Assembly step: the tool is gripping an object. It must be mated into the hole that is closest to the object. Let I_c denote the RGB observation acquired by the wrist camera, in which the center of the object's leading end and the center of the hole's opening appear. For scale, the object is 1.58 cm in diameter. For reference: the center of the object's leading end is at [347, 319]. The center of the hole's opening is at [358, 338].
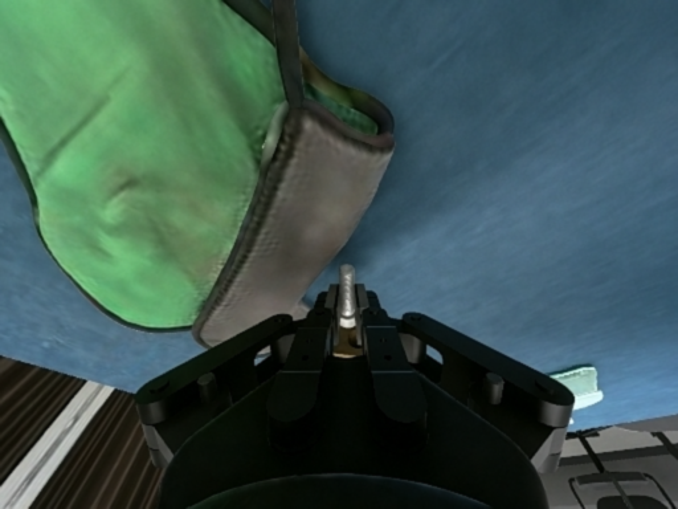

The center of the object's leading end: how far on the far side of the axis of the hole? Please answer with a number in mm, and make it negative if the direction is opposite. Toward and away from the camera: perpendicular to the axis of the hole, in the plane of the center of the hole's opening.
3.2

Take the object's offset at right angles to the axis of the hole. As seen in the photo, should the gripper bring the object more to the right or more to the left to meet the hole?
It should bring it more to the right.

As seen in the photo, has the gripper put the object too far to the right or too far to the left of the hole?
It has put it too far to the left.

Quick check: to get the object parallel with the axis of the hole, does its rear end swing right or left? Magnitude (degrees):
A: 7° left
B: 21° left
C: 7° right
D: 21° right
A

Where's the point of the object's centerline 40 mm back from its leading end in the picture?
[346, 279]

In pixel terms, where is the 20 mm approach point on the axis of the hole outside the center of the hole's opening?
[355, 323]

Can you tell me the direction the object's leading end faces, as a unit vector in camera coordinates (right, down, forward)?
[0.04, 0.80, 0.60]
